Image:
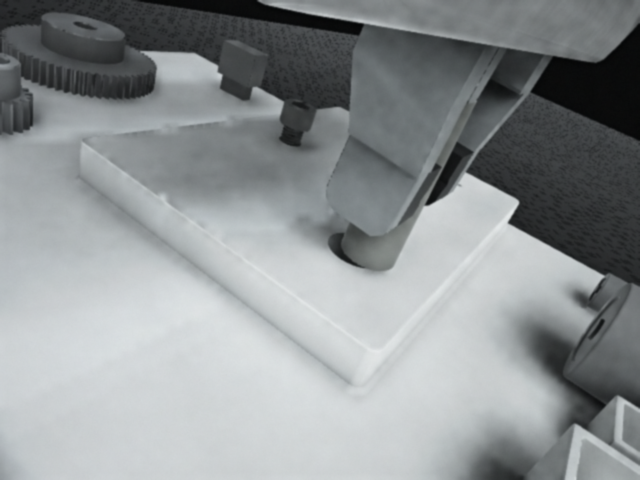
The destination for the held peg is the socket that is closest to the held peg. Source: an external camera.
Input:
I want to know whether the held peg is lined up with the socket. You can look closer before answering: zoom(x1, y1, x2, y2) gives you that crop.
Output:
zoom(290, 190, 430, 330)
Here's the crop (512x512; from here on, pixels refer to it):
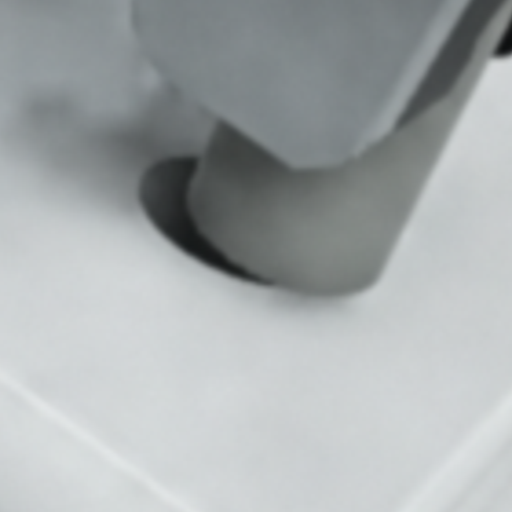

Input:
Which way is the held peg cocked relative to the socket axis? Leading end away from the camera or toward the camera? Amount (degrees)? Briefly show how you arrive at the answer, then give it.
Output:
If it were straight, the held peg would be seen about 61° from end-on
It's seen about 61° from end-on
Its tail end leans 61 - 61 = 0°
Answer: 0°

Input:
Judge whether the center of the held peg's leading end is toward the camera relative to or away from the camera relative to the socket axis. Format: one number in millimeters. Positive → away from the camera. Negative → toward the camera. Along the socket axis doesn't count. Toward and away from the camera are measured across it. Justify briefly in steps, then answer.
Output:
Leading end at [283, 234], socket at [241, 218]
Gap along the axis ≈ 0.9 mm
Pushed straight in, it lands at [279, 243]
Its miss has a component of 7.6 px toward the camera
Scale that way ≈ 6.32 px/mm
Offset = 7.6 / 6.32 = 1.2 mm
Answer: -1.2
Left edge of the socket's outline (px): [142, 174]
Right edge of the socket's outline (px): [341, 262]
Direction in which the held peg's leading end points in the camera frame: [-0.32, 0.81, 0.50]
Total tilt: 0°
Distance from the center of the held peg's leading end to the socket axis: 3.6 mm
